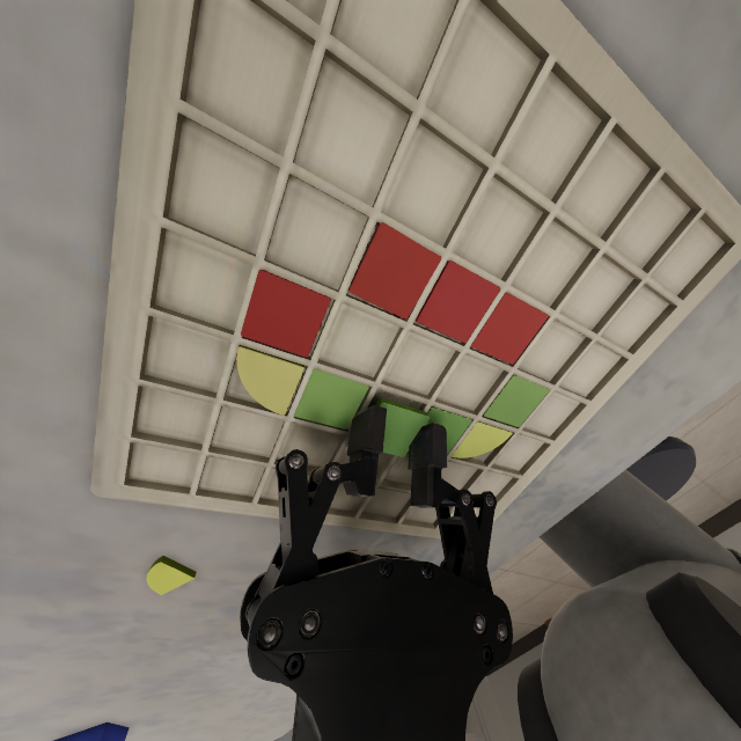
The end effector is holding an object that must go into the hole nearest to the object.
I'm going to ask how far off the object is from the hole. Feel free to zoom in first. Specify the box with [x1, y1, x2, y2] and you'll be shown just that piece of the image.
[350, 350, 470, 470]
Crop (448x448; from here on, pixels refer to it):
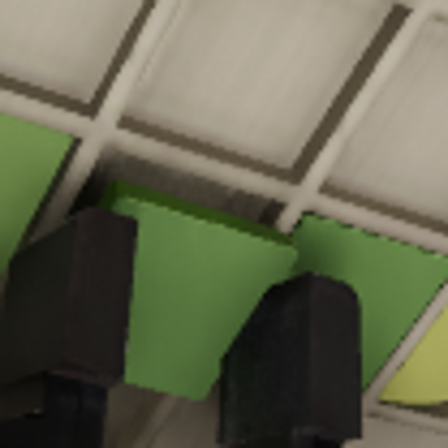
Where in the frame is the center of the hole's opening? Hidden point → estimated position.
[150, 257]
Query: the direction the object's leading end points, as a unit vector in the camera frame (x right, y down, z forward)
[-0.17, -0.47, 0.87]
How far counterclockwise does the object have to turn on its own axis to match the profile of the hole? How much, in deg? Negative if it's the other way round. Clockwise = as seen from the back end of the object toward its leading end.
0
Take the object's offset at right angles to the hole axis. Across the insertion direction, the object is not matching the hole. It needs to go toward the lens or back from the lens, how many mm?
Toward the lens, 2 mm.
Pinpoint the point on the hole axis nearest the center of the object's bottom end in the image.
[156, 275]
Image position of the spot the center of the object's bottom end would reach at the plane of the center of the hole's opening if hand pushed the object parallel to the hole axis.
[150, 268]
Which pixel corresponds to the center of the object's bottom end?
[156, 286]
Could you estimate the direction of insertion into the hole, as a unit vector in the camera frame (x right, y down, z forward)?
[-0.17, -0.48, 0.86]
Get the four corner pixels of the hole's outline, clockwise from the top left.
[103, 145], [288, 204], [190, 355], [13, 311]
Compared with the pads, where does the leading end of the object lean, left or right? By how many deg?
Unclear from this view: somewhere between 25° left and 14° right. I'd look again from closer, or from another side.
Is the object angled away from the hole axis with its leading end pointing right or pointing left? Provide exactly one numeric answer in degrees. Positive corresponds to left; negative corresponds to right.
1
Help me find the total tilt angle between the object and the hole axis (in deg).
1
